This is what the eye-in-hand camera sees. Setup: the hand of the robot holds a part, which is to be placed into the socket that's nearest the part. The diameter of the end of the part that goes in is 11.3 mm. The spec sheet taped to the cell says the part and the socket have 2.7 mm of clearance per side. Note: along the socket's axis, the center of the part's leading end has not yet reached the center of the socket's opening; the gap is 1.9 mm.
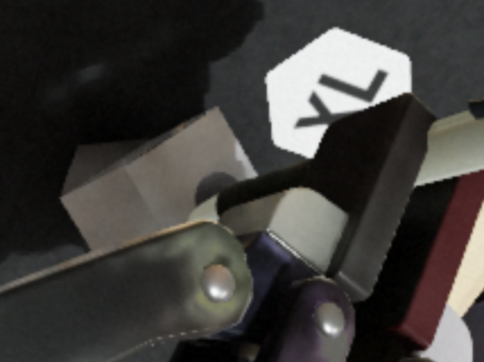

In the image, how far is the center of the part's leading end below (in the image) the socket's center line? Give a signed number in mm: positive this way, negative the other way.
+1.7
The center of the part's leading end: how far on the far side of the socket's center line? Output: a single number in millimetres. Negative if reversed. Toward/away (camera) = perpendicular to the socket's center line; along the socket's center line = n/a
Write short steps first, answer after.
Leading end at (194, 219), socket at (222, 203)
Gap along the axis ≈ 1.9 mm
Pushed straight in, it lands at (190, 220)
Its miss has a component of 35.8 px towards the camera
Scale that way ≈ 3.18 px/mm
Offset = 35.8 / 3.18 = 11.3 mm
Final answer: -11.3
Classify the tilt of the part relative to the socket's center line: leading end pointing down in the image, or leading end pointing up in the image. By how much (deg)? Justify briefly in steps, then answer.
Leading end at (194, 219)
50 mm back along its center line: (331, 180)
If it were straight, that would be at (333, 173)
The difference has a component of 6.2 px down in the image
At about 5.08 px/mm, that's 6.2 / 5.08 = 1.2 mm
Its rear end leans asin(1.2 / 50) = 1° that way, so its leading end points up in the image
Final answer: 1° up
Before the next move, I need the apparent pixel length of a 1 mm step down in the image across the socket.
3.9
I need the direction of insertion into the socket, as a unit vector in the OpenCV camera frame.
[-0.51, 0.19, 0.84]
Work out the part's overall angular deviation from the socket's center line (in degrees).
2
